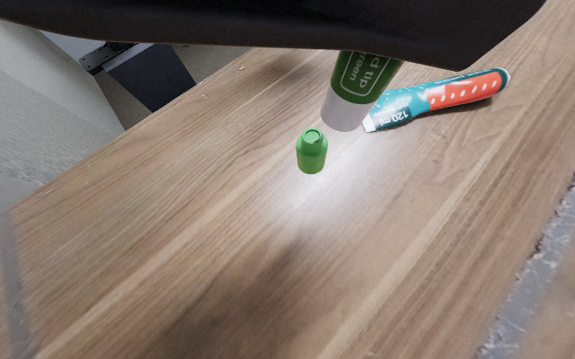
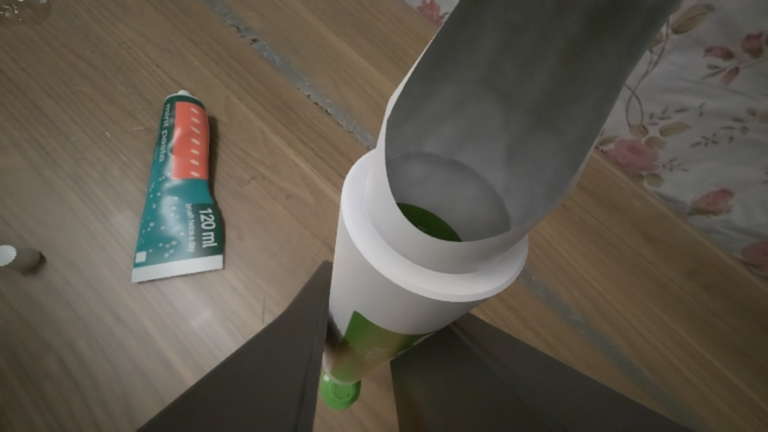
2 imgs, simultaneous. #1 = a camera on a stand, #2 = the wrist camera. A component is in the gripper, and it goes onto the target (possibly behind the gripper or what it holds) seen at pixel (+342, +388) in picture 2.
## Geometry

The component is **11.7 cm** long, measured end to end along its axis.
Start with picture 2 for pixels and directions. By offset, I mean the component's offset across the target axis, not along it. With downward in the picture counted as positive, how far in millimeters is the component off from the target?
-10.9 mm

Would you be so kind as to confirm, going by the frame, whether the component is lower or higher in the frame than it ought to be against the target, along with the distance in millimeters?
Higher, 10.9 mm

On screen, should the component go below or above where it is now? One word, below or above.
below

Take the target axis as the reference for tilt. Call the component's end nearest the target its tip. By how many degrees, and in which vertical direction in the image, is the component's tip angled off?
10° down
